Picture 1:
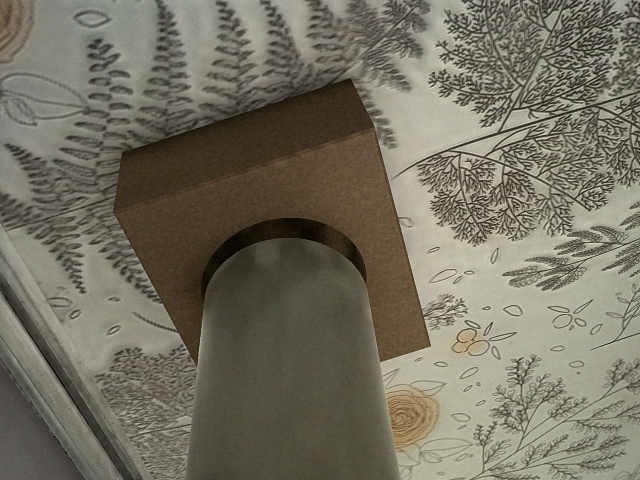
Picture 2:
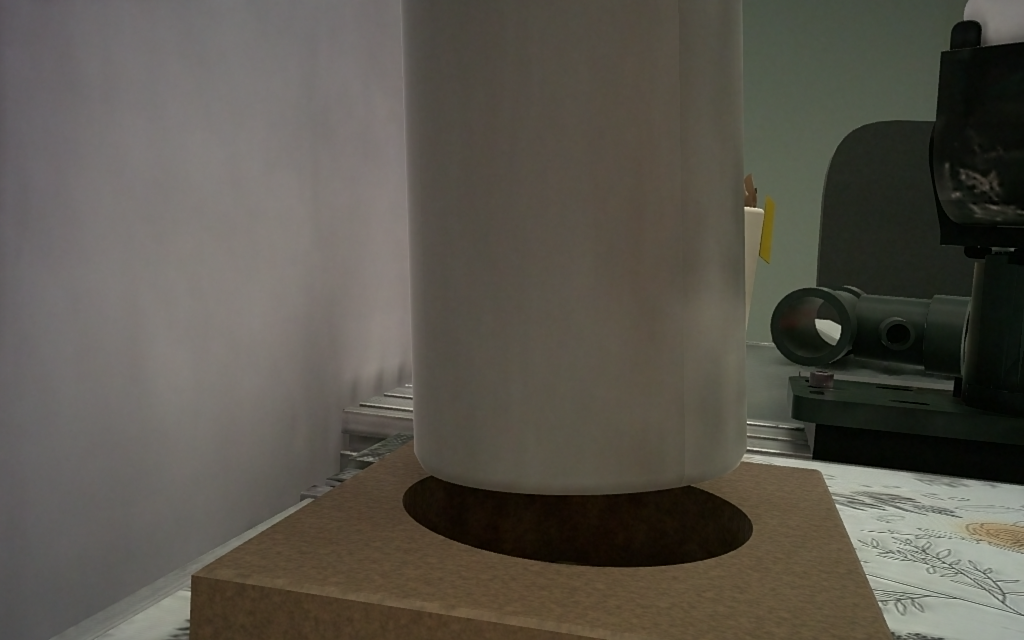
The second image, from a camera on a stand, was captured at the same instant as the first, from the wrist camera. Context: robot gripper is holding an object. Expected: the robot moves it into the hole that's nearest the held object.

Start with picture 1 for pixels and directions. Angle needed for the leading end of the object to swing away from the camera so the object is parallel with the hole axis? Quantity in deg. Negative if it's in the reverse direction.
0
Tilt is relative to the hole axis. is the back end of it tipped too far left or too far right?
left
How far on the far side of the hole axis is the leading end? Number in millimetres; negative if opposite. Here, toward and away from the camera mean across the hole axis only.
-0.6
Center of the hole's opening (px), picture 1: (284, 288)
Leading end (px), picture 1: (286, 301)
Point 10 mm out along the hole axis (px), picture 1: (288, 308)
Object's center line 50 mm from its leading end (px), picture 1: (291, 429)
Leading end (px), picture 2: (578, 456)
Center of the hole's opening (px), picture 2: (575, 505)
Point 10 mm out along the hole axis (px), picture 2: (580, 441)
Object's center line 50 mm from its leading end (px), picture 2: (571, 126)
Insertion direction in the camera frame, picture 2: [-0.06, 0.99, 0.09]
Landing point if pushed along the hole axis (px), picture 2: (575, 504)
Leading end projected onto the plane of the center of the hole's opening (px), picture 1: (284, 286)
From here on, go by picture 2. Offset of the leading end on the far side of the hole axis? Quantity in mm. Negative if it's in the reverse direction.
0.6
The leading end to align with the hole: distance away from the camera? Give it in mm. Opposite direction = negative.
-0.6
